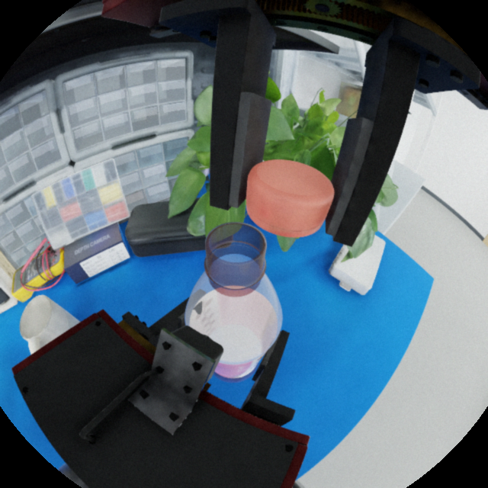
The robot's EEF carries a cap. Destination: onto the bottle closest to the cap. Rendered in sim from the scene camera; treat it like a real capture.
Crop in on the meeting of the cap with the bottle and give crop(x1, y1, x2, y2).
crop(200, 130, 430, 360)
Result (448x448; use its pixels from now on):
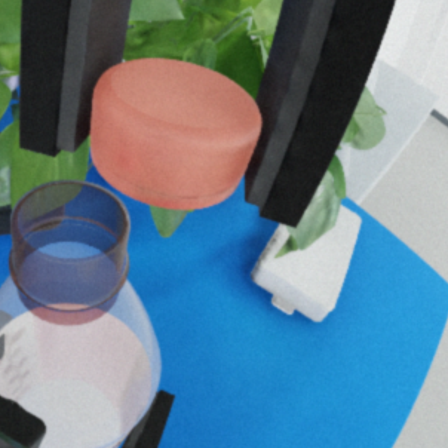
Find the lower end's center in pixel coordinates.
x=166, y=157
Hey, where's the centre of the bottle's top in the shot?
x=70, y=217
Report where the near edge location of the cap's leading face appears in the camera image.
x=166, y=210
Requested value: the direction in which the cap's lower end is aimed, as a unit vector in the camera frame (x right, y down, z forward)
[-0.06, 0.68, 0.73]
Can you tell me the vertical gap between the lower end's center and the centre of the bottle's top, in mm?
15.2
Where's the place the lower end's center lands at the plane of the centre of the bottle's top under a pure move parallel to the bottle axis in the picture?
x=153, y=213
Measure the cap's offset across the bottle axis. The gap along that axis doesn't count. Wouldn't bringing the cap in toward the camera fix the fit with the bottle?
Yes
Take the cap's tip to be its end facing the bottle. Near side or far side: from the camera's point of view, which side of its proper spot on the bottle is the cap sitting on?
Far side
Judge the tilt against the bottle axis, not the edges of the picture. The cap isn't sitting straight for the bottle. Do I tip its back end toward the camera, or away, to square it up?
Away
